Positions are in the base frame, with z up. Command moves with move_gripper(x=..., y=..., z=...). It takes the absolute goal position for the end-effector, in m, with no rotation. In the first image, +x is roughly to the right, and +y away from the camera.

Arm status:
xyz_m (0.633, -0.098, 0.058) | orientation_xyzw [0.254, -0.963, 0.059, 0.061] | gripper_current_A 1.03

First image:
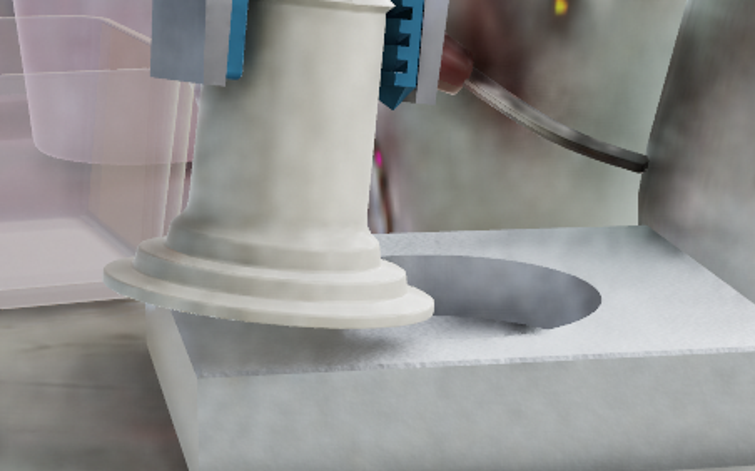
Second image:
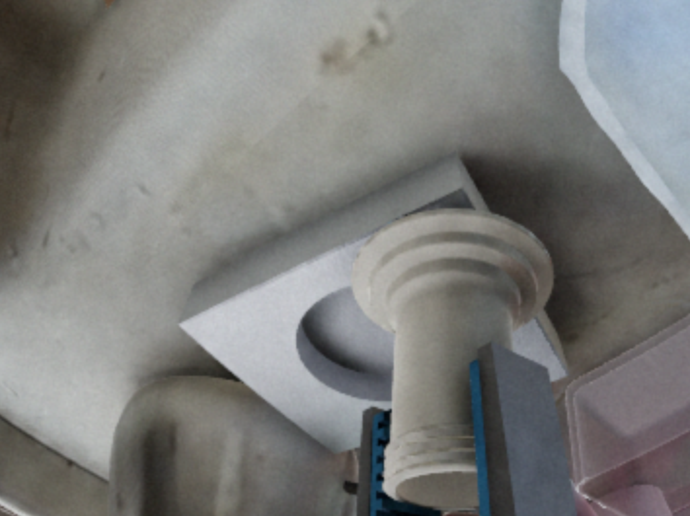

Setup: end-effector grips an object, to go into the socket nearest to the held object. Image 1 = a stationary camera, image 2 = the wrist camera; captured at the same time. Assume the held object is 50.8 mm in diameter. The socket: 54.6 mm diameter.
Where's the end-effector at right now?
(0.633, -0.098, 0.058)
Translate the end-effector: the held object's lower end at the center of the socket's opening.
move_gripper(x=0.661, y=-0.075, z=0.052)
